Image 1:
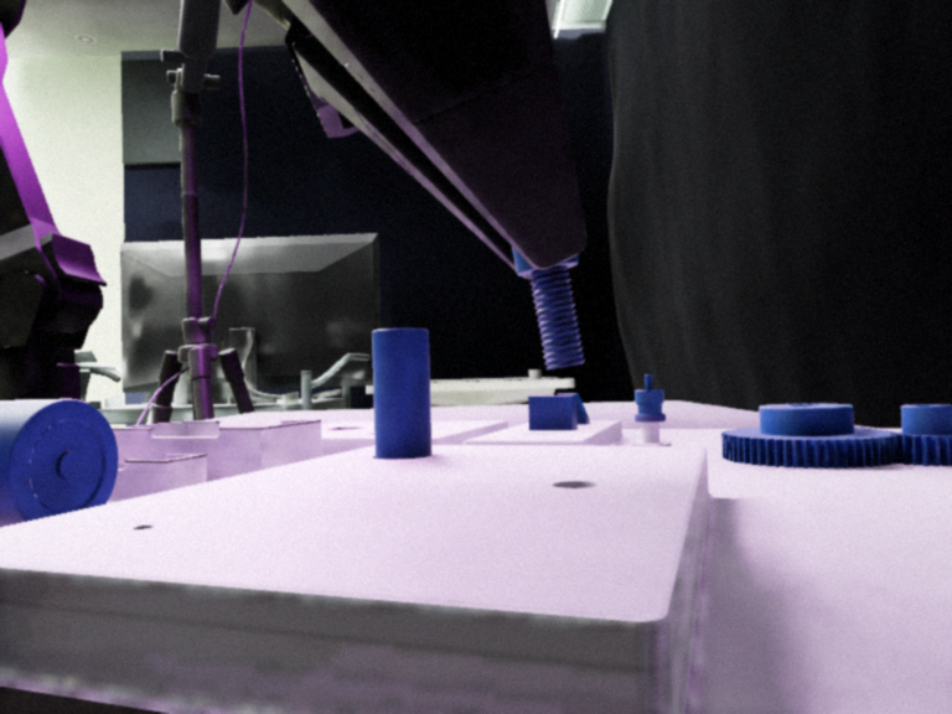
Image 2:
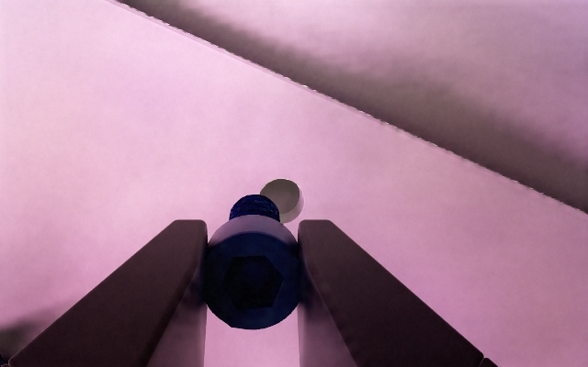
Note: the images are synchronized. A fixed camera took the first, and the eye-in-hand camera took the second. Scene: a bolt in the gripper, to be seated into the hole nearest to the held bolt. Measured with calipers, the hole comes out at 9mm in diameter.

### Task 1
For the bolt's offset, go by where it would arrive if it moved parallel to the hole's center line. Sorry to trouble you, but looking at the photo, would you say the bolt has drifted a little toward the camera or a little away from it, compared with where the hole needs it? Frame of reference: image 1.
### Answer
away
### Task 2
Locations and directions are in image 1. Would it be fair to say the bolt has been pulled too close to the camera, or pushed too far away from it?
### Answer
pushed
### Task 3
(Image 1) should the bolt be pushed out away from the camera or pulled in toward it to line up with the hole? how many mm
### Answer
pulled in toward the camera, 5 mm
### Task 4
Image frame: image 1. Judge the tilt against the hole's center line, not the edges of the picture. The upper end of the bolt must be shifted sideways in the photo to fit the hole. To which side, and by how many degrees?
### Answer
Right, 8°
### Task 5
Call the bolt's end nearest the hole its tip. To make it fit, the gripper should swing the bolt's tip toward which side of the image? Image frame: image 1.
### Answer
Left
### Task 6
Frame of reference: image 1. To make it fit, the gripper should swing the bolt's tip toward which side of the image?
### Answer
Left
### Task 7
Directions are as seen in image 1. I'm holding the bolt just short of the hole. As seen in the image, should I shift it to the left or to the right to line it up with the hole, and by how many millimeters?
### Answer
To the right, 1 mm
